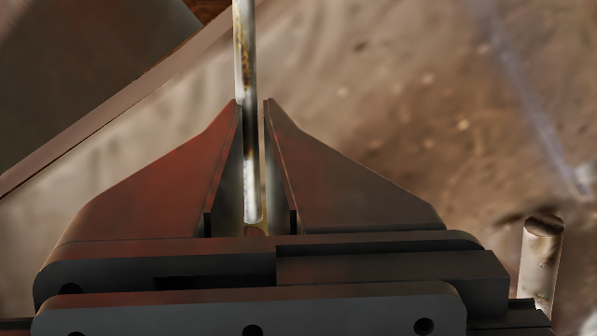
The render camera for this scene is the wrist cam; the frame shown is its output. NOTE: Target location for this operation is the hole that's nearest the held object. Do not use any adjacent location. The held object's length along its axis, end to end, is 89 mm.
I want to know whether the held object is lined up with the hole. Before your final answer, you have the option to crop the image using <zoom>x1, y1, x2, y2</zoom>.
<zoom>180, 130, 350, 300</zoom>
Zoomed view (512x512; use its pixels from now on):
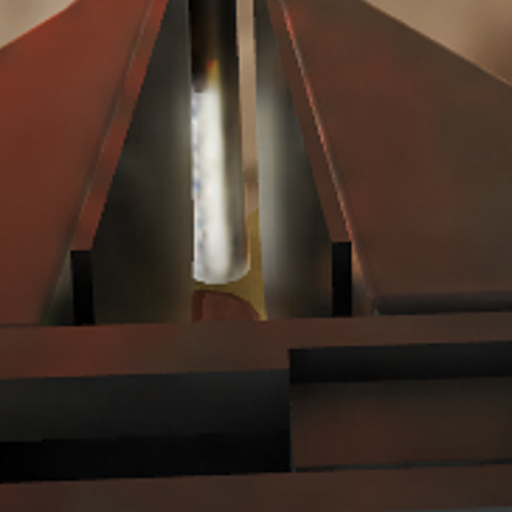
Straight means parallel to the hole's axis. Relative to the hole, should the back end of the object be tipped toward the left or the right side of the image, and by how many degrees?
Toward the right side, 8.2 degrees
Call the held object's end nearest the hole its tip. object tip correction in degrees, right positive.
-8.2
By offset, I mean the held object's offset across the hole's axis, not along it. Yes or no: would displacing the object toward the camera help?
Yes
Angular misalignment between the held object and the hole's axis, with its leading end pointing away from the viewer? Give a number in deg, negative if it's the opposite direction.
-2.1
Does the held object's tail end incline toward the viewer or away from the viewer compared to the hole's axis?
Away
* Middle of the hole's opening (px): (215, 315)
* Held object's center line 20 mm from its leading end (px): (209, 62)
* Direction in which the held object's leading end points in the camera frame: [0.00, 0.87, 0.49]
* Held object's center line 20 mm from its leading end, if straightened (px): (243, 69)
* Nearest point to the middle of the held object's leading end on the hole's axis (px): (217, 302)
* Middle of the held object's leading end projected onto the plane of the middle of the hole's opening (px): (215, 279)
